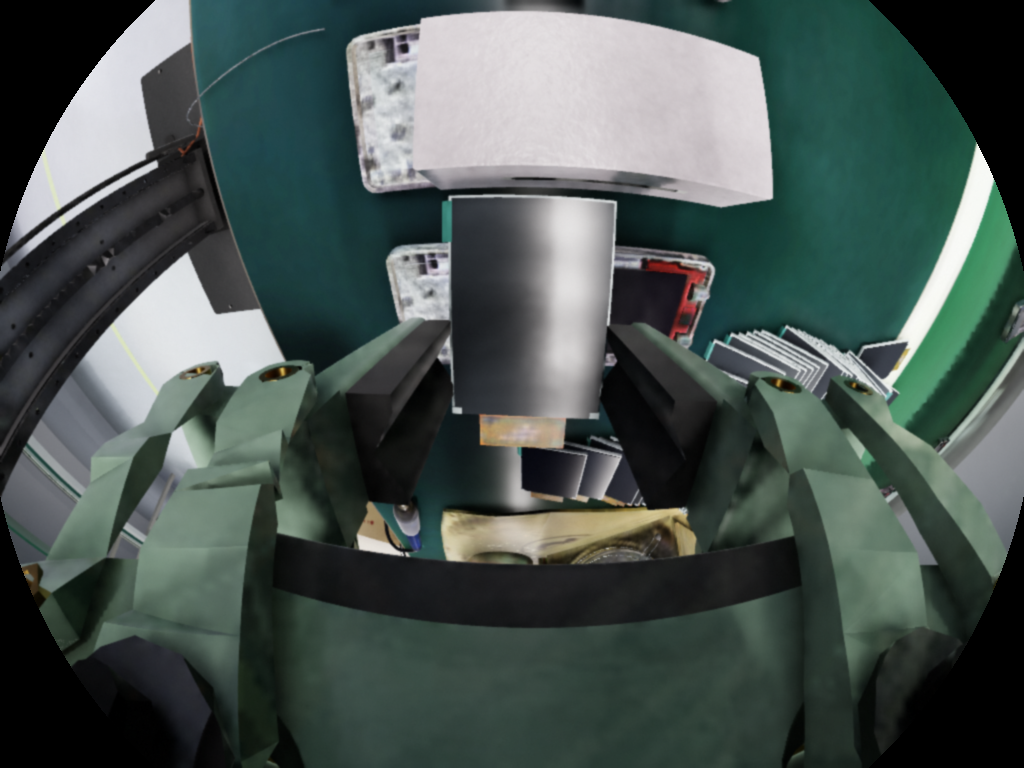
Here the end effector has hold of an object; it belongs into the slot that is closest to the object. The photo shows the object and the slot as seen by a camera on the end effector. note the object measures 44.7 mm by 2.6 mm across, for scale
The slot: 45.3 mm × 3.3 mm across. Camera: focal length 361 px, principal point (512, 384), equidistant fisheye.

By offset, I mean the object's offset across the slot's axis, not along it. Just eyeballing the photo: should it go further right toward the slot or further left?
It should go further right.

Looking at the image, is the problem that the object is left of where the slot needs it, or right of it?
It's left of it.

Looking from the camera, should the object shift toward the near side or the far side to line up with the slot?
Far side
